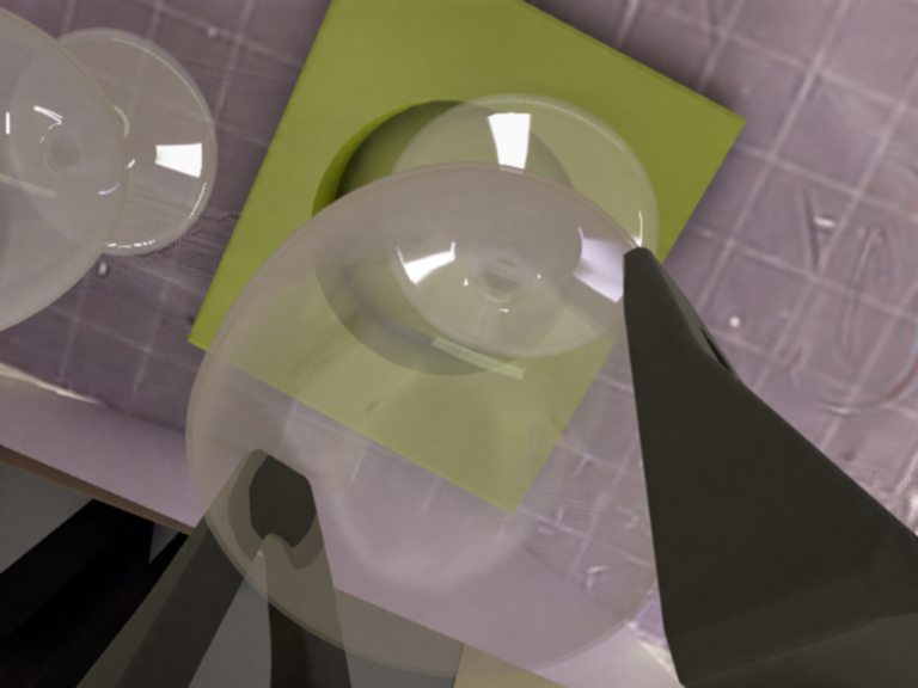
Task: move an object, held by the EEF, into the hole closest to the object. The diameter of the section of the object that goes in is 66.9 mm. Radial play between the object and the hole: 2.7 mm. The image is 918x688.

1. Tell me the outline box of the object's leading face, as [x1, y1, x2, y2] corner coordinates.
[382, 91, 659, 356]
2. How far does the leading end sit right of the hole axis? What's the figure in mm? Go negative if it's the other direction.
20.4
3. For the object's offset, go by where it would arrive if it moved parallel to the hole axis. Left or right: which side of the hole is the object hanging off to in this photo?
right
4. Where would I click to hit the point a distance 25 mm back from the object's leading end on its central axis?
(503, 272)
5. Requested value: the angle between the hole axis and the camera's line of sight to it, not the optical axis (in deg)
13
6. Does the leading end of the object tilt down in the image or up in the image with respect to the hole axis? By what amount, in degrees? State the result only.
11° up
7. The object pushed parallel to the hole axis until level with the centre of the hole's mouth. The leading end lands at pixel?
(522, 223)
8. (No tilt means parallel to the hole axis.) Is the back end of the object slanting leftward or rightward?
It slants leftward.
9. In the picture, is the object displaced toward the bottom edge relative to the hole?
No
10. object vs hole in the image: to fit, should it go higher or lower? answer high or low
low
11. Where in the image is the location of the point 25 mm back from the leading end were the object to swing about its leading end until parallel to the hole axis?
(507, 250)
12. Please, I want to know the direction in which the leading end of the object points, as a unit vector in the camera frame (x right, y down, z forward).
[0.17, -0.45, 0.88]
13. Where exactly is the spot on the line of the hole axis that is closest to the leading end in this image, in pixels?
(434, 253)
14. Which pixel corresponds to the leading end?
(517, 232)
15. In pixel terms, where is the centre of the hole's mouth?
(444, 243)
